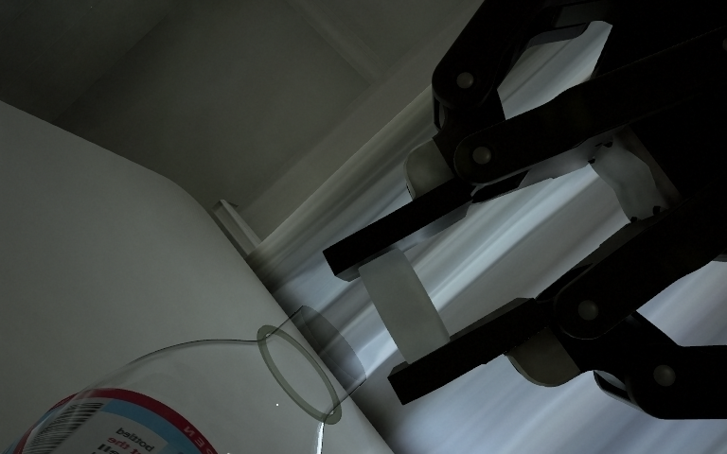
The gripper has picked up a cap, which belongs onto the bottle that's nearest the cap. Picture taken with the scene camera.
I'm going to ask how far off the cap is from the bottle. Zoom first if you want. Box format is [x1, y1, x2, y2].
[260, 250, 450, 440]
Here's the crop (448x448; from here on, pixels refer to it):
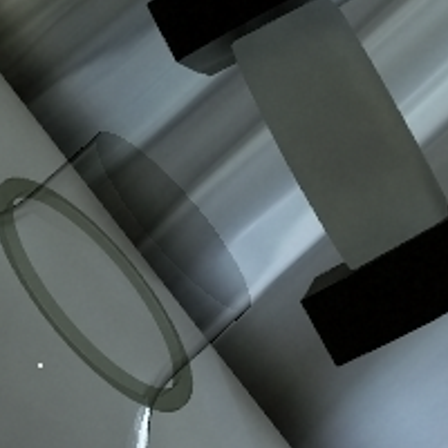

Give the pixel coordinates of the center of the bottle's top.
(174, 218)

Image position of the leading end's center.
(293, 154)

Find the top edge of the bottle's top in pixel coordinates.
(100, 130)

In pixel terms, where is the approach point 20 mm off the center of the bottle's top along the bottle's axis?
(326, 82)

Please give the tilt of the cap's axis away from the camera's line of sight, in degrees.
86.1

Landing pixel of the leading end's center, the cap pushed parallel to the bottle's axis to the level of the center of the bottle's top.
(212, 226)

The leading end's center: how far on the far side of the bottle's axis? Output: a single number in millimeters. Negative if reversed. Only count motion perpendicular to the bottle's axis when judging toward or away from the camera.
10.5

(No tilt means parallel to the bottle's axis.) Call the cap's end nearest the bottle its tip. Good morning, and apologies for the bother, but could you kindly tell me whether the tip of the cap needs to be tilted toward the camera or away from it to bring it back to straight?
Away

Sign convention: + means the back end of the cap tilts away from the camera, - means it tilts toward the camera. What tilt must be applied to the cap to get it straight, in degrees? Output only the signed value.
-2.8

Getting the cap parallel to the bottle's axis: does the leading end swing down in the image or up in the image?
Down
